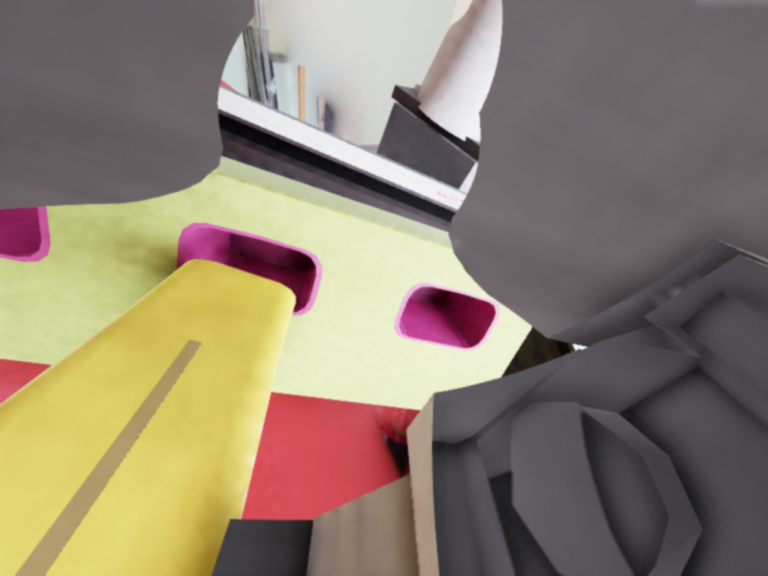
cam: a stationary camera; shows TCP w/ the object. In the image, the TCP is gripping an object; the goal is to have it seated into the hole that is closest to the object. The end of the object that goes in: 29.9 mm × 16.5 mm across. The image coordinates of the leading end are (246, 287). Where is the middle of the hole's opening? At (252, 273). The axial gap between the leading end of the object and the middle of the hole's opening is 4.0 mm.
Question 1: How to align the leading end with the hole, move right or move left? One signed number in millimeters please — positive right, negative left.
1.2
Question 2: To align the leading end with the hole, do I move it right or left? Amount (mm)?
1.2 mm right
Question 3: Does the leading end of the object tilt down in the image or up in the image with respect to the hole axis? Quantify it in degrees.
9.9° up
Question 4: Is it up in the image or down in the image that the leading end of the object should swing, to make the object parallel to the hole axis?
Down
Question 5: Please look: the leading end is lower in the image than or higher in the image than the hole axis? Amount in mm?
2.4 mm lower
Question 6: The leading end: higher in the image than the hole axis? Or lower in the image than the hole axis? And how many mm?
2.4 mm lower
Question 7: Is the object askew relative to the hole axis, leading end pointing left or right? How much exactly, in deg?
6.3° right
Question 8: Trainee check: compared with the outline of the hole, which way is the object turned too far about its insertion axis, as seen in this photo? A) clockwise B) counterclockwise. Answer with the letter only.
A
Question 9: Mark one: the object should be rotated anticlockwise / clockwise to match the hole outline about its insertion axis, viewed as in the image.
anticlockwise
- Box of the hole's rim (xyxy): [183, 227, 316, 312]
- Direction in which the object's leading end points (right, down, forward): [-0.05, -0.57, 0.82]
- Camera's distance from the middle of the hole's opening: 8.4 cm
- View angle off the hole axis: 26.6°
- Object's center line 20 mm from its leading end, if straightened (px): (216, 327)
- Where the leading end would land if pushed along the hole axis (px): (250, 281)
